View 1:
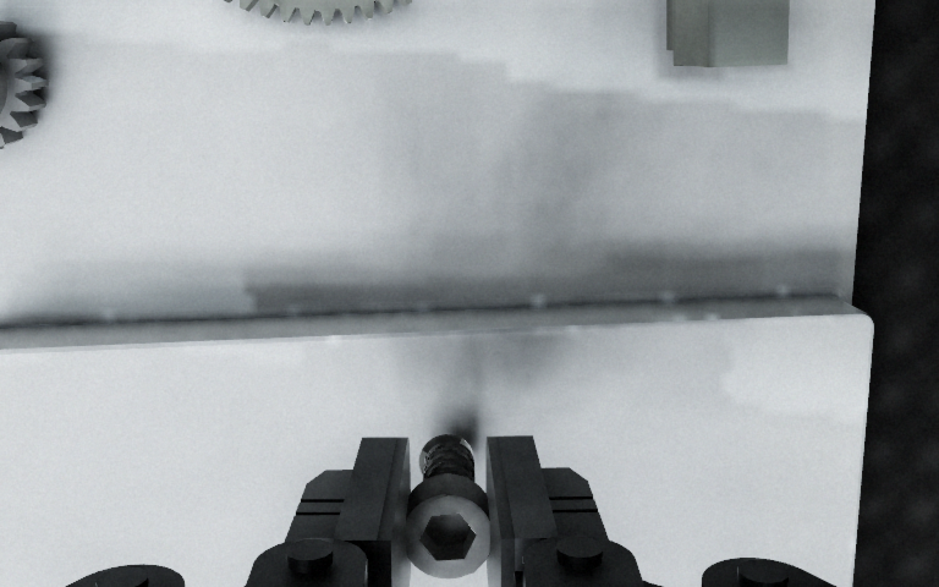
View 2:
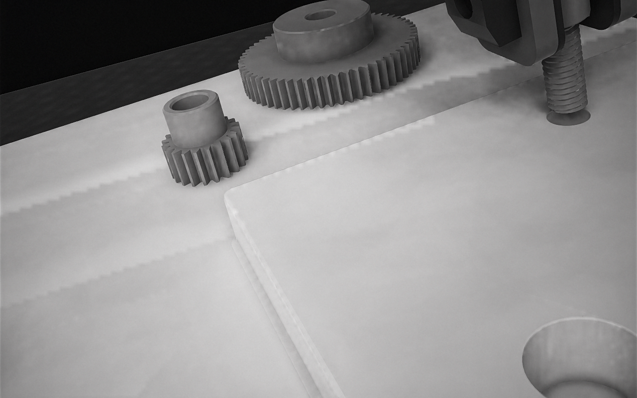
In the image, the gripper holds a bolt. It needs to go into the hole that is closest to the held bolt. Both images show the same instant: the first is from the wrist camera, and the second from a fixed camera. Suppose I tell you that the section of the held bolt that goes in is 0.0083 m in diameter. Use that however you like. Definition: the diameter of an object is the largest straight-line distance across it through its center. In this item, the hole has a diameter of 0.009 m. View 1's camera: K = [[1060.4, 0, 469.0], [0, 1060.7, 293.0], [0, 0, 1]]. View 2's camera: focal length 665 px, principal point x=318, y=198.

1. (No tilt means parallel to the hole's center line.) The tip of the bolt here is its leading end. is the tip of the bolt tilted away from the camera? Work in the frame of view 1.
yes
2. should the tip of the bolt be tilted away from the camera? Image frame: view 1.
no
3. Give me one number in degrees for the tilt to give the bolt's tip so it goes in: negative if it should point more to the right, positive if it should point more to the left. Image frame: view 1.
+6°
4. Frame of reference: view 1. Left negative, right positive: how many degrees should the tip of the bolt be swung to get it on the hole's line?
-6°
